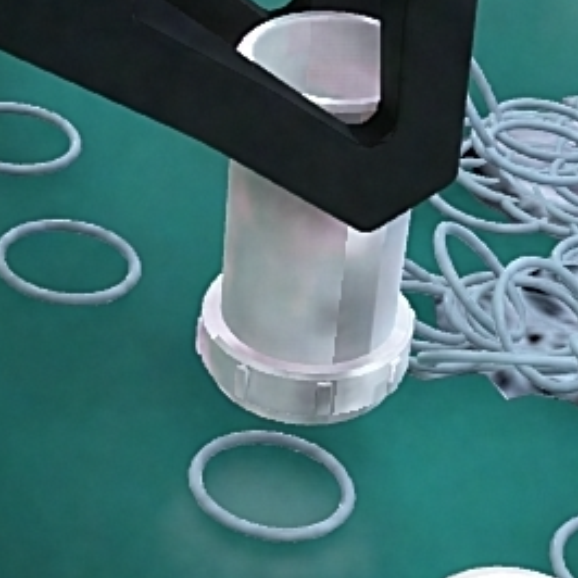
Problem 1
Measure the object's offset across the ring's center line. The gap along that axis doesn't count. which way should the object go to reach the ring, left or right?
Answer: left
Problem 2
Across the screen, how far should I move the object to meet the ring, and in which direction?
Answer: 1 mm to the left
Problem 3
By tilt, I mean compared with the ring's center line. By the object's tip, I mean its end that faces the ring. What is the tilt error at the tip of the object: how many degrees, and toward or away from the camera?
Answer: 4° away from the camera
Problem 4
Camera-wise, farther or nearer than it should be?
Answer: Farther
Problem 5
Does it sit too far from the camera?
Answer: Yes.
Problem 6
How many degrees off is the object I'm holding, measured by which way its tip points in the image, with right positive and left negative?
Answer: 5°
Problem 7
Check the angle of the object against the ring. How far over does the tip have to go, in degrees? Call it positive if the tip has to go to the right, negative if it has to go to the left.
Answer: -5°
